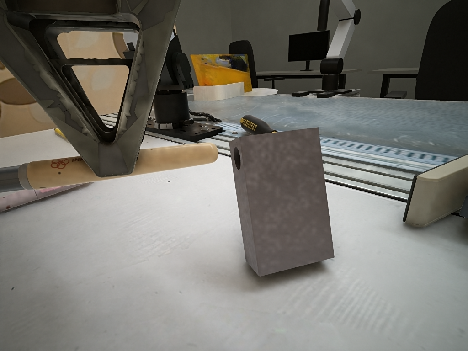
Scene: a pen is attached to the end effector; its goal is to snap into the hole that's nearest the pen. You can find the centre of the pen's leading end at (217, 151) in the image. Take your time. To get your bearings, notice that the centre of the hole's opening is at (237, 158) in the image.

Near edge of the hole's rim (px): (240, 158)
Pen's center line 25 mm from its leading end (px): (166, 158)
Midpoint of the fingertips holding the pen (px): (117, 170)
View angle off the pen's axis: 79°
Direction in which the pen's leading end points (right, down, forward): [0.96, -0.15, 0.24]
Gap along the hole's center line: 11.6 mm
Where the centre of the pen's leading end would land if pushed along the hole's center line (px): (239, 148)
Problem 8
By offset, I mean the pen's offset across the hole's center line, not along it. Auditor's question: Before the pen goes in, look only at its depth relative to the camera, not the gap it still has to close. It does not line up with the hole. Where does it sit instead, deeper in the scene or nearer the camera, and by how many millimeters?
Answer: Nearer the camera, 7.4 mm
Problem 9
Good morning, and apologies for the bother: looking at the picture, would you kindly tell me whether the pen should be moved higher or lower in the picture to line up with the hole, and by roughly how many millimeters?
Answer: Lower, by 4.7 mm
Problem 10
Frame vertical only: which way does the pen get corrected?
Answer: Toward the bottom
